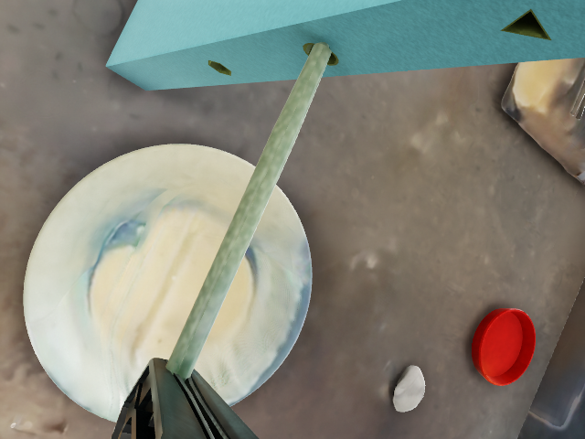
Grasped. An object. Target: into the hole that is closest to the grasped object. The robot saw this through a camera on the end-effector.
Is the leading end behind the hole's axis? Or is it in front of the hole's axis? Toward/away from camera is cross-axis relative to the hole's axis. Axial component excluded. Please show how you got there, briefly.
Leading end at x=324, y=44, hole at x=320, y=54
Gap along the axis ≈ 0.3 mm
Pushed straight in, it lands at x=325, y=43
Its miss has a component of 11.9 px toward the viewer
Scale that way ≈ 1.99 px/mm
Offset = 11.9 / 1.99 = 6.0 mm
=> in front

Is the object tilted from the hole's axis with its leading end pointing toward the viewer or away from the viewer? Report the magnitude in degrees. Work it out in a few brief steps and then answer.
If it were straight, the object would be seen about 66° from end-on
It's seen about 66° from end-on
Its rear end leans 66 - 66 = 0°
=> 0°

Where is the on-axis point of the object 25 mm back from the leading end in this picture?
x=276, y=152

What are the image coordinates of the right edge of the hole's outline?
x=336, y=62

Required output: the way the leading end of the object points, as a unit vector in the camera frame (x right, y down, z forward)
[0.40, -0.91, 0.08]

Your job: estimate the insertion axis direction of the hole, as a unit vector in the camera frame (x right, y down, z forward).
[0.40, -0.91, 0.09]
